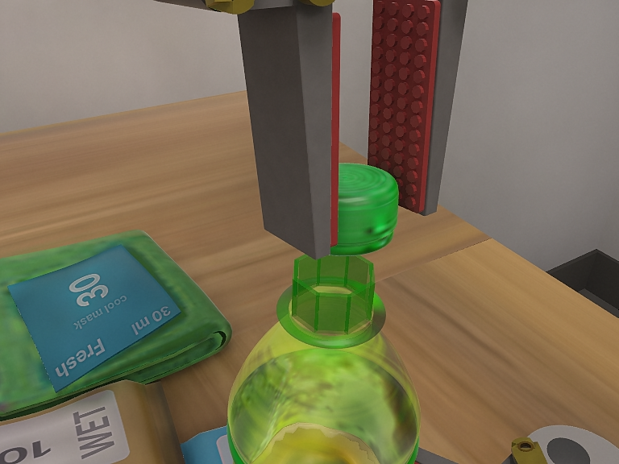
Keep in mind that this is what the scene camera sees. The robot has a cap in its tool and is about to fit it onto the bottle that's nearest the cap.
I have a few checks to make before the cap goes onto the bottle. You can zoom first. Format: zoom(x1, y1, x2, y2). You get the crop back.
zoom(250, 150, 440, 340)
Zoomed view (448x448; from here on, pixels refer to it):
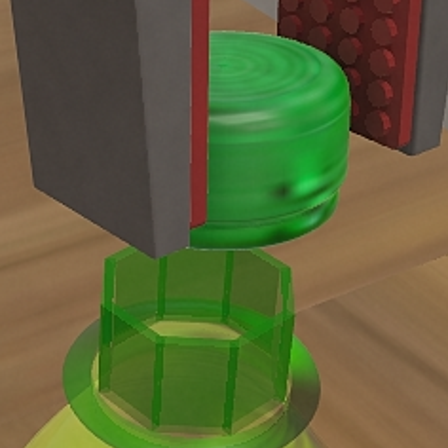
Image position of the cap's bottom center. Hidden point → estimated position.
[222, 197]
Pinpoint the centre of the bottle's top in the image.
[197, 285]
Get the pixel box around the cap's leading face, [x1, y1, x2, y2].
[108, 151, 338, 252]
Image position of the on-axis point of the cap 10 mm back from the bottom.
[222, 122]
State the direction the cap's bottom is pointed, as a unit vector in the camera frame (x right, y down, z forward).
[0.02, 0.90, 0.43]
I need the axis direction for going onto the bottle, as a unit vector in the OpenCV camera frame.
[-0.04, 0.84, 0.54]
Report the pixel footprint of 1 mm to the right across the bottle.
8.4
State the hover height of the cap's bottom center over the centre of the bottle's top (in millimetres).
7.3
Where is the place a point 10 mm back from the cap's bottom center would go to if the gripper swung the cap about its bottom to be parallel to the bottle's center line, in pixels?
[228, 126]
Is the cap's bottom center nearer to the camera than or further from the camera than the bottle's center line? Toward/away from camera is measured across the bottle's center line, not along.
Further
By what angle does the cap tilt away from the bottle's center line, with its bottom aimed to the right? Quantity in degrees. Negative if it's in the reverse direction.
4
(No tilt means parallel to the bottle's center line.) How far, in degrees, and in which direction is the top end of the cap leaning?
4° to the left
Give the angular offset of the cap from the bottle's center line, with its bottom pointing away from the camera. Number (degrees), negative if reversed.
-7
